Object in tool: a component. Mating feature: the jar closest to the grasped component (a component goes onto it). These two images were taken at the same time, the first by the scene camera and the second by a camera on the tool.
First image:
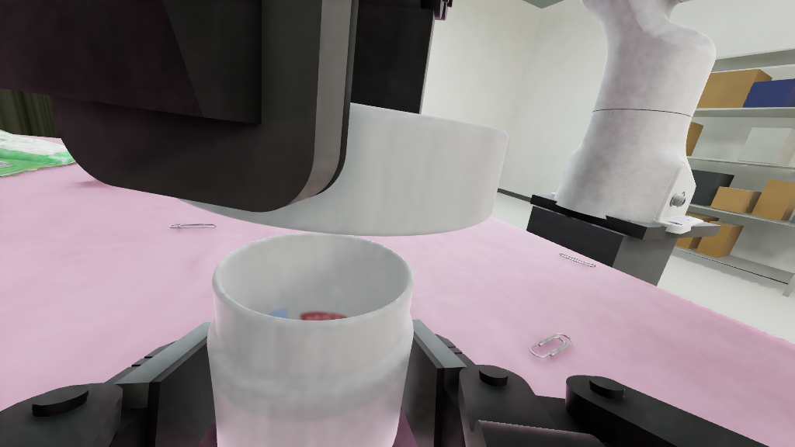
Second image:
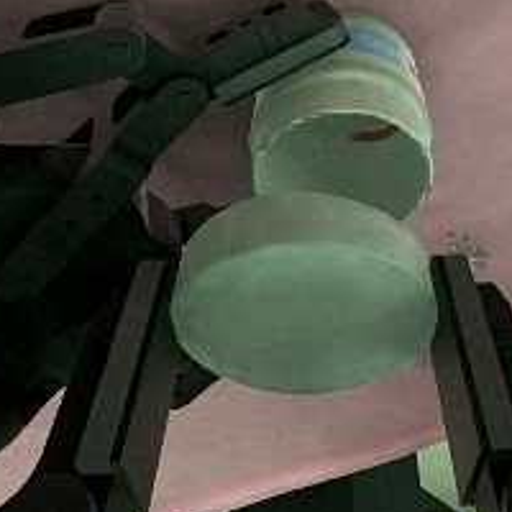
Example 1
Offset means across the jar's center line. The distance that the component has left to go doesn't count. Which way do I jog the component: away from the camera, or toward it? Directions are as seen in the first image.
away
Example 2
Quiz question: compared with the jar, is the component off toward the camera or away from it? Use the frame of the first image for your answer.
Toward it
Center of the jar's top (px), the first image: [320, 264]
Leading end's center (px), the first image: [343, 186]
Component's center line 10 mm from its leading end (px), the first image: [348, 132]
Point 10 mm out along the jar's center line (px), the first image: [322, 225]
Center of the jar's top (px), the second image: [340, 181]
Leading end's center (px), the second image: [304, 273]
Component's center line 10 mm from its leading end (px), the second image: [303, 315]
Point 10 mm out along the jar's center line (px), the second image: [342, 211]
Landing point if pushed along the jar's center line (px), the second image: [307, 201]
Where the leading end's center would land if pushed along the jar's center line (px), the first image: [336, 287]
